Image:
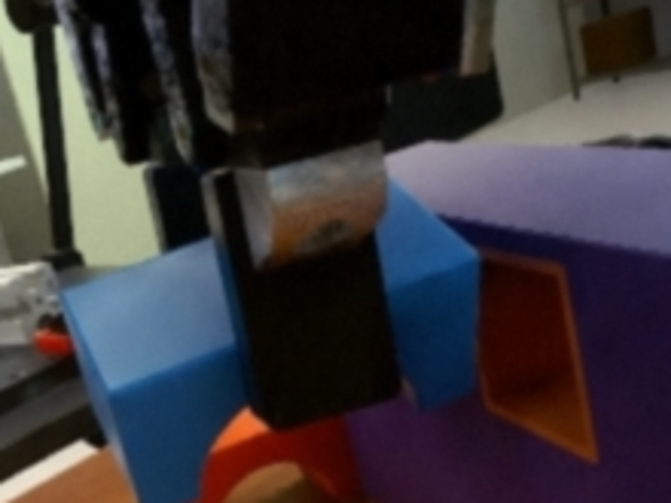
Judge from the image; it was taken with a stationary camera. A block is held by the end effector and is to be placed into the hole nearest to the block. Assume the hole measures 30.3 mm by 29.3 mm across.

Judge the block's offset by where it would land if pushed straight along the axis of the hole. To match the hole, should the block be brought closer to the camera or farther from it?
Farther

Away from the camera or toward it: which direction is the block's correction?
Away from the camera.

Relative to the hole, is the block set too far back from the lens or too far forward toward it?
Too far forward toward the lens, 4 mm.

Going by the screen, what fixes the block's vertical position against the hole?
Bring it lower

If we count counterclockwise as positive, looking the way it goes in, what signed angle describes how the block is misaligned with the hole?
-25°

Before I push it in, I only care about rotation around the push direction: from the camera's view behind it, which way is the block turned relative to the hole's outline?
Clockwise

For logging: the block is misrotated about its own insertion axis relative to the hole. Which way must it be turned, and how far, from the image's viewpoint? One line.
counterclockwise 25 degrees

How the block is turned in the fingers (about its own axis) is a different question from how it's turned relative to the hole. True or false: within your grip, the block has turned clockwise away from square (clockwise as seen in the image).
True

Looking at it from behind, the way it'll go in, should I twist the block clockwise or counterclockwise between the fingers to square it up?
counterclockwise
